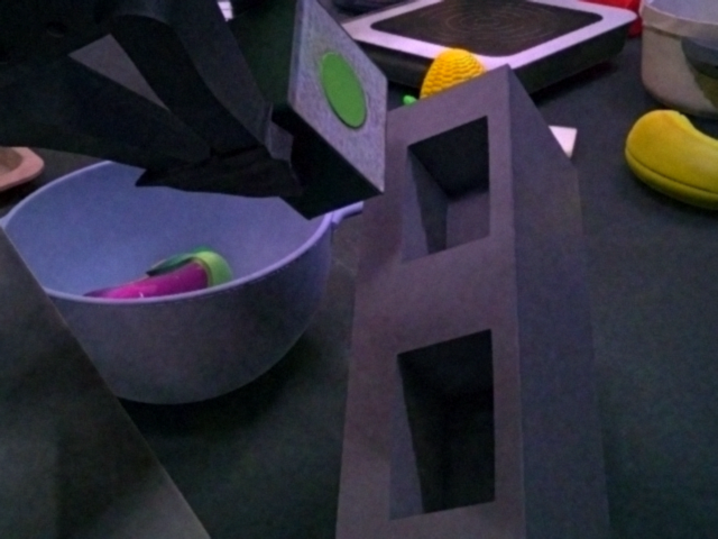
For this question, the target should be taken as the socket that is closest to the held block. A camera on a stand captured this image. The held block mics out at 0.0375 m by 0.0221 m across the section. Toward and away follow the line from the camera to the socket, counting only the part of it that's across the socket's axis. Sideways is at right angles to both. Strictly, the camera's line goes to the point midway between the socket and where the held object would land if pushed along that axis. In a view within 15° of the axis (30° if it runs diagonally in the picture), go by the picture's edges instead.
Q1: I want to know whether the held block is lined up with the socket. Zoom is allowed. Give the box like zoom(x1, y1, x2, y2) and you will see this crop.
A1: zoom(170, 0, 560, 390)
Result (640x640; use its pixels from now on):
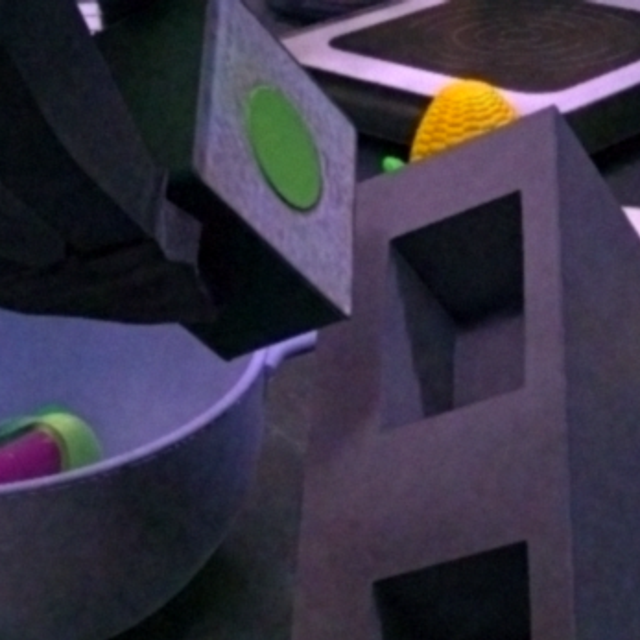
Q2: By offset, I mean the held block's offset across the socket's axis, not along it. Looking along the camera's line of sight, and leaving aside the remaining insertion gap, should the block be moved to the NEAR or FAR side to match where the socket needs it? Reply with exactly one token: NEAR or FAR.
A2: NEAR
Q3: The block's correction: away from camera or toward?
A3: Toward the camera.
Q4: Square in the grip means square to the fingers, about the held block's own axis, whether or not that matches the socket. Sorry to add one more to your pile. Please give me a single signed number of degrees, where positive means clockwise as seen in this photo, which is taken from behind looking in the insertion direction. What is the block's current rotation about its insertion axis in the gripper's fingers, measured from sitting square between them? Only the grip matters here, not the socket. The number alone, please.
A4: -3
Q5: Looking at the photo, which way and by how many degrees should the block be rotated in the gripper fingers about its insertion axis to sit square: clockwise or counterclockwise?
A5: clockwise, 3°
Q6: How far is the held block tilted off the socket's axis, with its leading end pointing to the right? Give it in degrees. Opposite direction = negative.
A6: +4
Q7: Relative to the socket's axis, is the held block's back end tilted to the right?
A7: no
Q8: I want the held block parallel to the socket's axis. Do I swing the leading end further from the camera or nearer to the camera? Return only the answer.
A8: nearer
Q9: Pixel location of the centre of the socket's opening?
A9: (452, 308)
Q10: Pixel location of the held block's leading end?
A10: (295, 245)
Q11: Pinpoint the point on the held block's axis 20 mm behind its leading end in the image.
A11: (218, 170)
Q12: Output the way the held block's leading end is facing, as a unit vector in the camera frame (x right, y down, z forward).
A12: [0.55, 0.45, 0.71]
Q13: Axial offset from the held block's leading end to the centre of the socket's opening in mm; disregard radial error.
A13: 17 mm
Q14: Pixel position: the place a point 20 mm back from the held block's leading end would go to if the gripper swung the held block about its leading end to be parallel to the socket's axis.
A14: (221, 159)
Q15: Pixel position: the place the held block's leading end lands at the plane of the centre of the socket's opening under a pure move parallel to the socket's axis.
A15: (352, 310)
